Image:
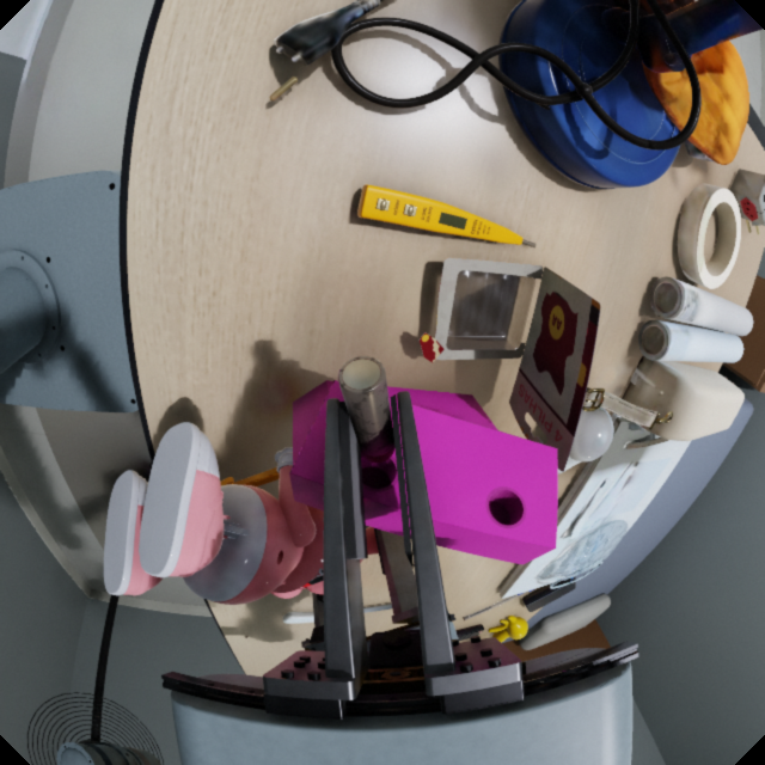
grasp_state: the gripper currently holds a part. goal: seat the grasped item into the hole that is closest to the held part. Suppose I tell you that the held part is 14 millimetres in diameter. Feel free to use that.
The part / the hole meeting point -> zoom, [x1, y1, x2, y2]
[290, 350, 460, 520]
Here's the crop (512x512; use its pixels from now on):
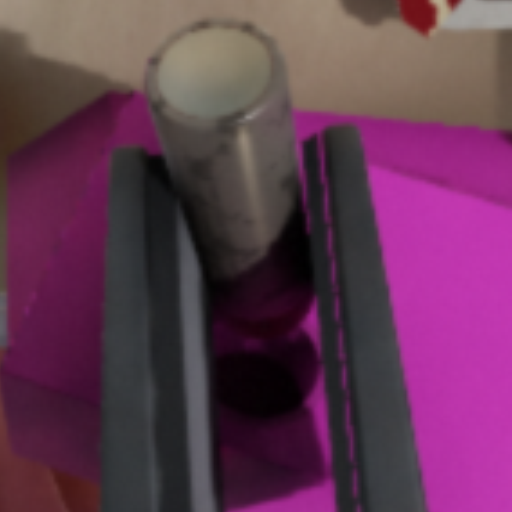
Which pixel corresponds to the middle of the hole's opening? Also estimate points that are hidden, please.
(259, 362)
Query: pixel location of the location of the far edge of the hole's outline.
(274, 311)
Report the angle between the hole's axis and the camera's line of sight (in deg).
27
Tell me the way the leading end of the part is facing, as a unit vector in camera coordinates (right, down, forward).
[0.09, 0.59, 0.80]
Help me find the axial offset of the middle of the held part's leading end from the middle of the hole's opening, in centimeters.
1.06
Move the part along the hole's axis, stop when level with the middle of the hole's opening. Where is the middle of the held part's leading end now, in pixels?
(254, 333)
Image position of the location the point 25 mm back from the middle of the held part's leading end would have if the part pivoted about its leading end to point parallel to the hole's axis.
(294, 191)
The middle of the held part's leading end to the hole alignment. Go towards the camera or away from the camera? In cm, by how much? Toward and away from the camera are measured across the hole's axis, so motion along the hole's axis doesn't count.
0.43 cm towards
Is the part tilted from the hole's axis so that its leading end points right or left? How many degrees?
12 deg right
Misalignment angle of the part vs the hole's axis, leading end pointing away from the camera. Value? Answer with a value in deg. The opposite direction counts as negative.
7
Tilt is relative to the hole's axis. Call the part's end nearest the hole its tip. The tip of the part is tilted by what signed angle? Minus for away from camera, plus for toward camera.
-7°
